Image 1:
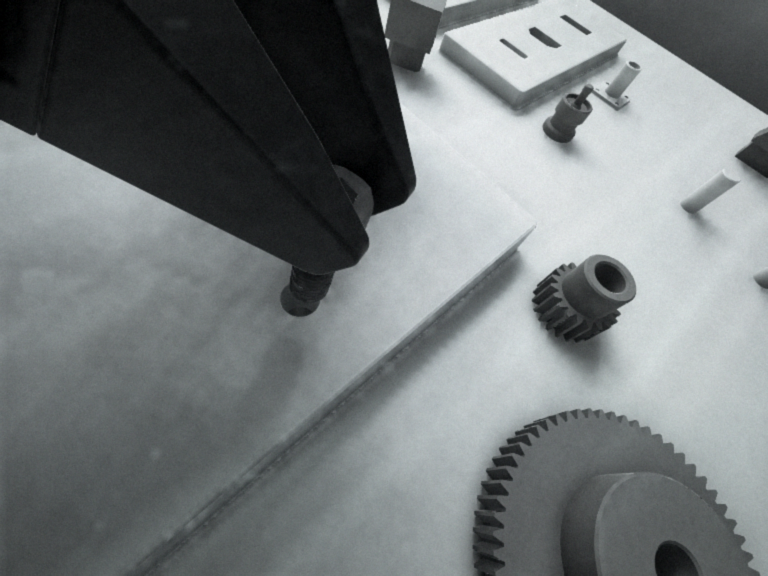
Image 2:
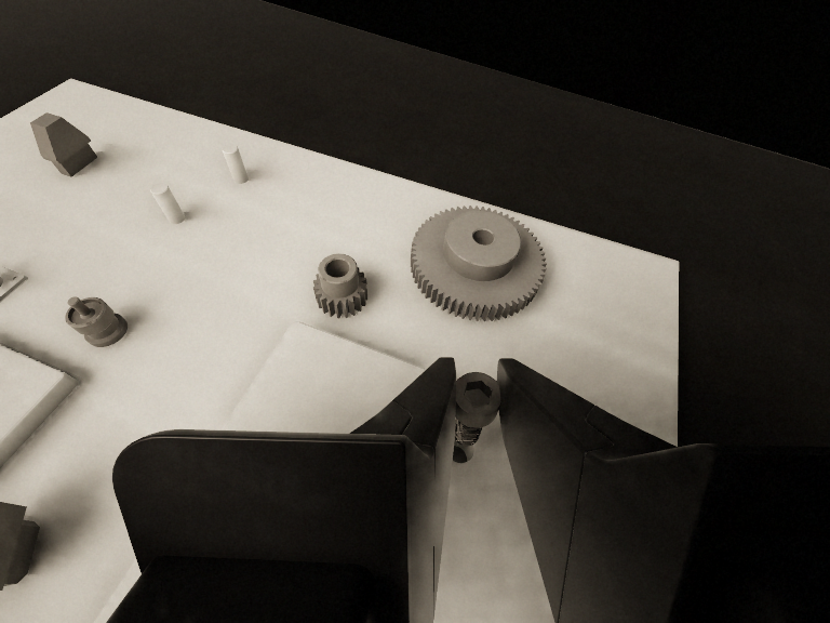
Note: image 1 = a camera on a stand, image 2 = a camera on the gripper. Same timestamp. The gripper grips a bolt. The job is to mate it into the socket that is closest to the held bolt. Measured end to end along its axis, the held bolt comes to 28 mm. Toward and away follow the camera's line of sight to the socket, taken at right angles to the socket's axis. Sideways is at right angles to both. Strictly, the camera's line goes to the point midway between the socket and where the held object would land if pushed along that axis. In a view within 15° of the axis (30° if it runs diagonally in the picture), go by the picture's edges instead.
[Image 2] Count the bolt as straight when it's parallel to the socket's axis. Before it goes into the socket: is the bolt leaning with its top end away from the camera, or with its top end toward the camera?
away
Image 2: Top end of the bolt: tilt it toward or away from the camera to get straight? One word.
toward
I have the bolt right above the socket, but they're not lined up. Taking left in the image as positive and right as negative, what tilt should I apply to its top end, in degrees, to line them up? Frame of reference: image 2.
-5°
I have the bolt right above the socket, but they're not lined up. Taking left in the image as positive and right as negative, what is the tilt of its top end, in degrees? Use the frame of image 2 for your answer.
5°
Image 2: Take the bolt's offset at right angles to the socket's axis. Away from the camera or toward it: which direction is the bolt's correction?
Toward the camera.
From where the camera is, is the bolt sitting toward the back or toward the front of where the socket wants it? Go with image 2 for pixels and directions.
back
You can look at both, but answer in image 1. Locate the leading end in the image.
(309, 286)
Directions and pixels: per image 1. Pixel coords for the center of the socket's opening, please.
(300, 298)
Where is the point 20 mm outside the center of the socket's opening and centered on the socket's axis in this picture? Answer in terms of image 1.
(301, 249)
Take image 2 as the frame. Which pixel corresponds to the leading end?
(465, 433)
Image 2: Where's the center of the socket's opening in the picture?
(460, 448)
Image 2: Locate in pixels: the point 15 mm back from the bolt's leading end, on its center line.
(471, 413)
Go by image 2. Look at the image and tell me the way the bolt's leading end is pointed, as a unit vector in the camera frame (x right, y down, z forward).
[-0.01, 0.61, 0.79]
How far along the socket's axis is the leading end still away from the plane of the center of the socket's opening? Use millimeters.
8.9 mm
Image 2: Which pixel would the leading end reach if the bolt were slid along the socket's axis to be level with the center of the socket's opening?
(461, 441)
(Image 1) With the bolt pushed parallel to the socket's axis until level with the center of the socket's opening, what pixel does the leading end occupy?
(307, 305)
